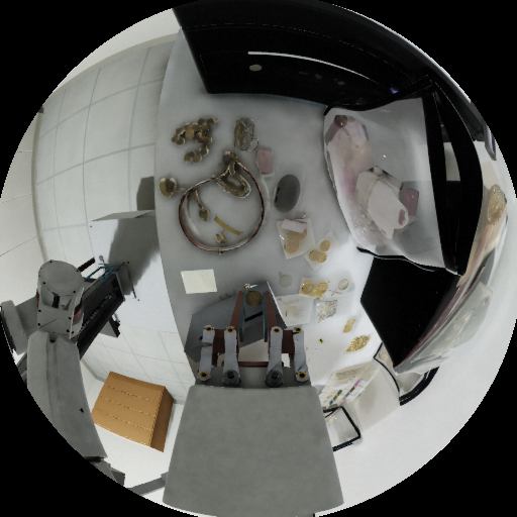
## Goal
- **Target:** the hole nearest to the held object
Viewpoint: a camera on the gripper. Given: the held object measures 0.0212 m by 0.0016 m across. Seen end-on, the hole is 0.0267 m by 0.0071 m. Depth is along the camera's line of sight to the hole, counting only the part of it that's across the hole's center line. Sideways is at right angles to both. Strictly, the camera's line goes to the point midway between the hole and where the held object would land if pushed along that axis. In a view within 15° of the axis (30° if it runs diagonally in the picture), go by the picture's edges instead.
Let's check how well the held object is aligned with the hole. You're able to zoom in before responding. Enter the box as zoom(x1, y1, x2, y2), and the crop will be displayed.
zoom(200, 260, 310, 370)
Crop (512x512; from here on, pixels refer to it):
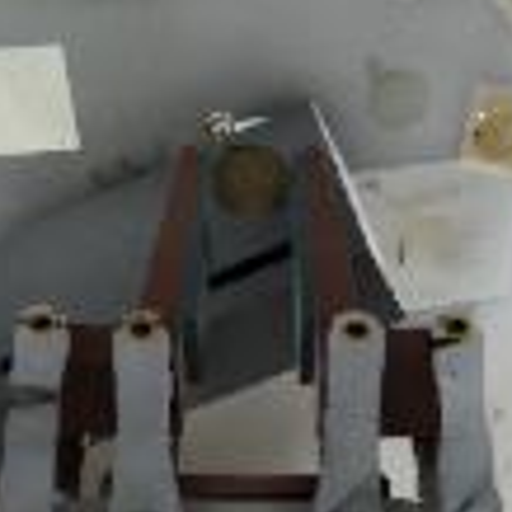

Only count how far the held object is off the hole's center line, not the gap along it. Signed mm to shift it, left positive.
10.9 mm

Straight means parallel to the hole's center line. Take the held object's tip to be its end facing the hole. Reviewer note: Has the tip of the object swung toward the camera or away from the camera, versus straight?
The tip has swung 7° toward the camera.

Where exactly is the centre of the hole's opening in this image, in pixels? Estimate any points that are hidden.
[250, 266]

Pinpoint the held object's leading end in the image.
[269, 216]

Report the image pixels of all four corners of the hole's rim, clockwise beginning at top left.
[205, 277], [293, 237], [298, 253], [207, 293]

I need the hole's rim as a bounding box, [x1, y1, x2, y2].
[205, 237, 298, 293]

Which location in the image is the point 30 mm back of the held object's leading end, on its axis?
[217, 121]

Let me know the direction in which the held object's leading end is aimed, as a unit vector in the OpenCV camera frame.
[0.42, 0.87, 0.26]

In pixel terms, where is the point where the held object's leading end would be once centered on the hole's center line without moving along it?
[230, 234]

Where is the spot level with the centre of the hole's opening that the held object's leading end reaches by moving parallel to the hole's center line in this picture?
[288, 249]
